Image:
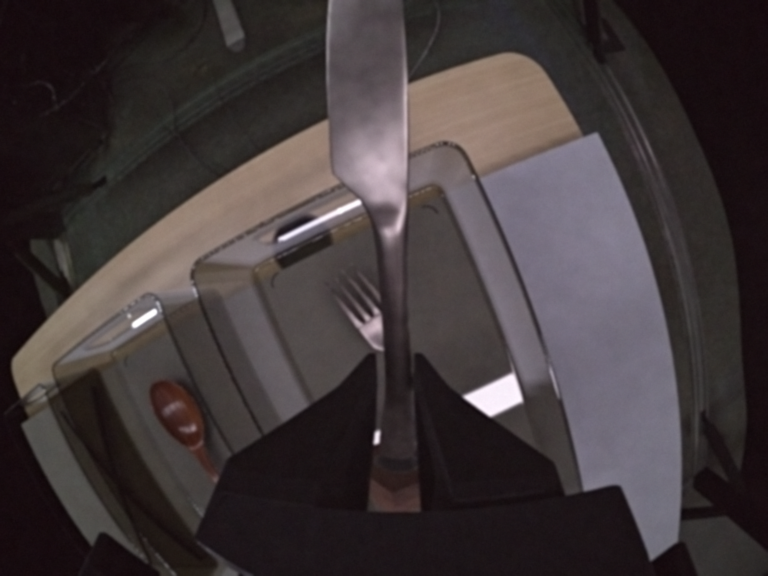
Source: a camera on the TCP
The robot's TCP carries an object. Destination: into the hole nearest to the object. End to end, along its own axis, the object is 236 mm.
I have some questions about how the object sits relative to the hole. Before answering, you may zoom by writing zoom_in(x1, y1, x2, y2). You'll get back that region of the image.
zoom_in(300, 370, 450, 520)
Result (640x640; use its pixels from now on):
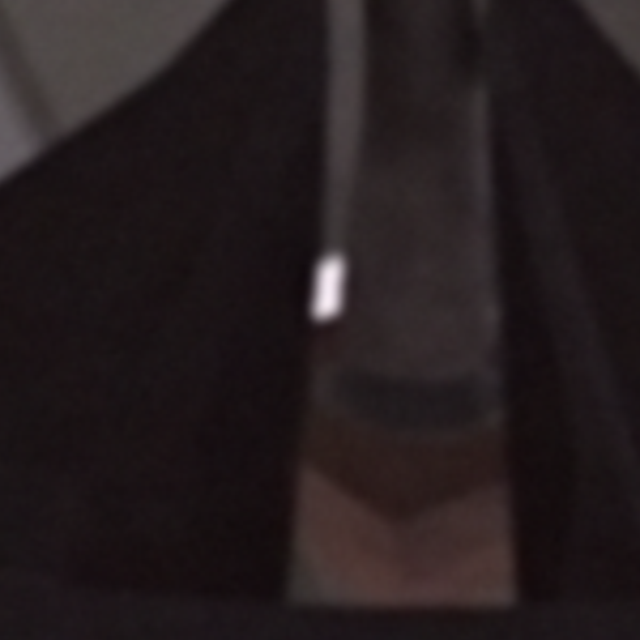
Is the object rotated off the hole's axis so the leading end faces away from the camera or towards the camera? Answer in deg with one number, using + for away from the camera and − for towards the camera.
-5
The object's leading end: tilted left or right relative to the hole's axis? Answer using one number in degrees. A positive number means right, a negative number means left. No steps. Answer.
-1
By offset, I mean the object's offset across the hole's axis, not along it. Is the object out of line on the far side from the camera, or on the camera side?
On the camera side, 2.9 mm.
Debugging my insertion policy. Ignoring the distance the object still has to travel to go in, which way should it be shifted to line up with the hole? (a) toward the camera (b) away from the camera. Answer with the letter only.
b
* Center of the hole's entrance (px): [412, 395]
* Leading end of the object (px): [414, 373]
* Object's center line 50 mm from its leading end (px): [403, 98]
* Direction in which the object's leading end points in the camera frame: [0.05, 0.86, 0.51]
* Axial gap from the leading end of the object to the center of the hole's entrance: 12.5 mm
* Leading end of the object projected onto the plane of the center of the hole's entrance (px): [418, 415]
